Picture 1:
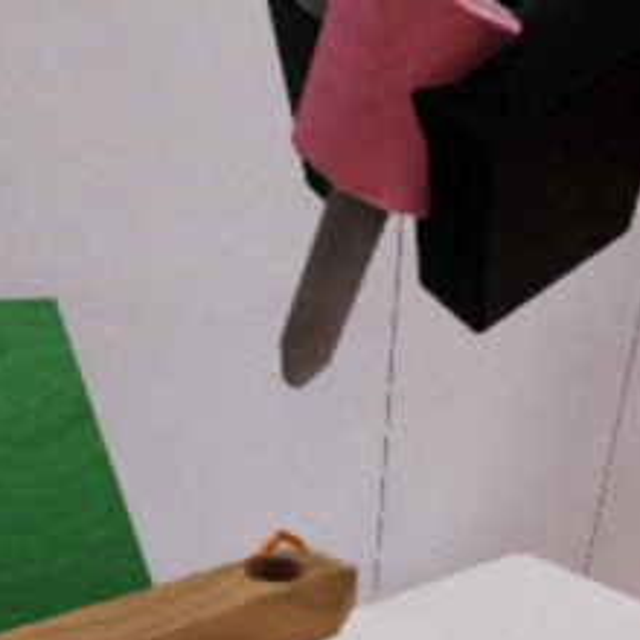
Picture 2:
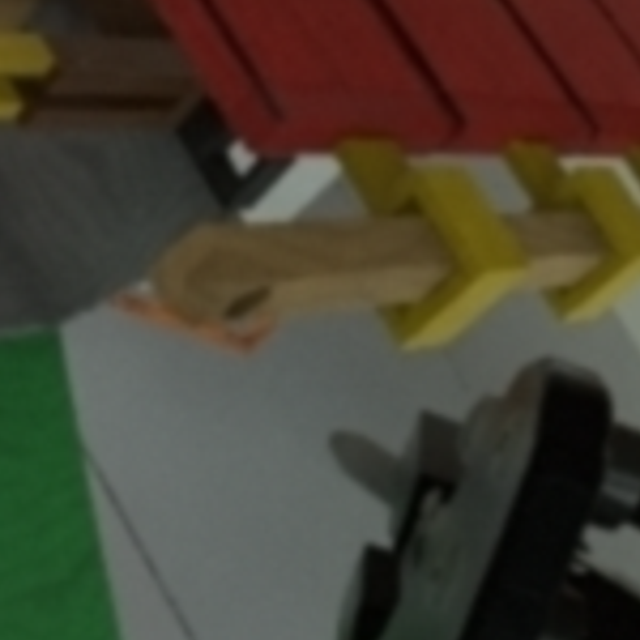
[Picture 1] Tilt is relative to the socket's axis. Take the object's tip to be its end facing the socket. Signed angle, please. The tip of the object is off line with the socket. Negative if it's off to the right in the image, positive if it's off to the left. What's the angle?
18°
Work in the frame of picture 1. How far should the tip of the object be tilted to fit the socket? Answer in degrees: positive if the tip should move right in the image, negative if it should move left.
+18°
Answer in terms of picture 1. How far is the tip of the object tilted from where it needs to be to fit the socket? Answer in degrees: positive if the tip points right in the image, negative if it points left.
-18°
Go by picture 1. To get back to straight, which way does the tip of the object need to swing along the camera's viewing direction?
Toward the camera
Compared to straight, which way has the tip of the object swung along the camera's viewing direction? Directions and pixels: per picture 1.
Away from the camera
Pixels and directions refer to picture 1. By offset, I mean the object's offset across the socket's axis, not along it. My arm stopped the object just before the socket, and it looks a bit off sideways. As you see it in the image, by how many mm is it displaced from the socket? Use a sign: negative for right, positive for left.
-2.0 mm
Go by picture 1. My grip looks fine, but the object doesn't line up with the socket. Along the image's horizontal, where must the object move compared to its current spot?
To the left of it.
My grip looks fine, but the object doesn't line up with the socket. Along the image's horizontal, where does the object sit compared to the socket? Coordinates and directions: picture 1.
To the right of it.
